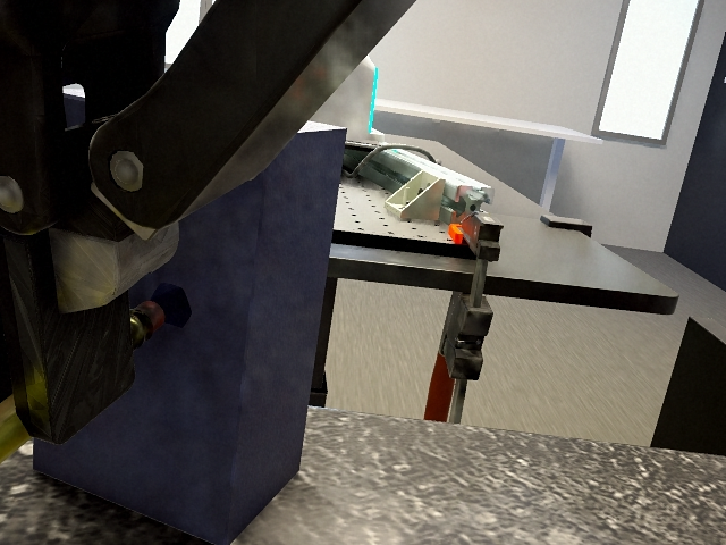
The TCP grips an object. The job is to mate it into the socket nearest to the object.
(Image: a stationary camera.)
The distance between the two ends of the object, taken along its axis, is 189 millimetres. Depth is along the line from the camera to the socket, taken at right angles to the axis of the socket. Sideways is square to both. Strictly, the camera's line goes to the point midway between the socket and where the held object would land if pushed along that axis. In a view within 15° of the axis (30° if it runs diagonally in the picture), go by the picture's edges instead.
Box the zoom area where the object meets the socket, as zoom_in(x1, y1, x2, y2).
zoom_in(110, 260, 230, 380)
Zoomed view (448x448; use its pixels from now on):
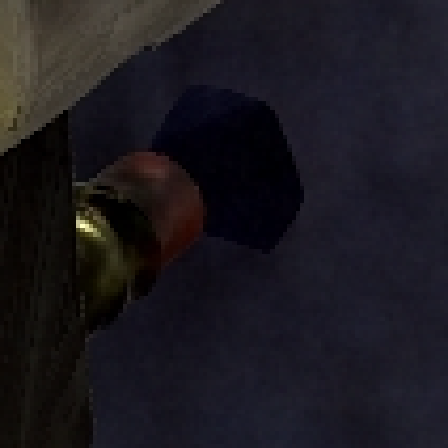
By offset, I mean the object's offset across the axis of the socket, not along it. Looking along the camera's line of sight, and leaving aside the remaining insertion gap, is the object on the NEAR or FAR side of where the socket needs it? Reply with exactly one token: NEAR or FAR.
FAR
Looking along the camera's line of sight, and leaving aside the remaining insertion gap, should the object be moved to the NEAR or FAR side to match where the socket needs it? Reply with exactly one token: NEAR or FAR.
NEAR
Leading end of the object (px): (163, 196)
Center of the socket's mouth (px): (225, 174)
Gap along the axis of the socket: 4 mm
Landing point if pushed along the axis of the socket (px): (203, 178)
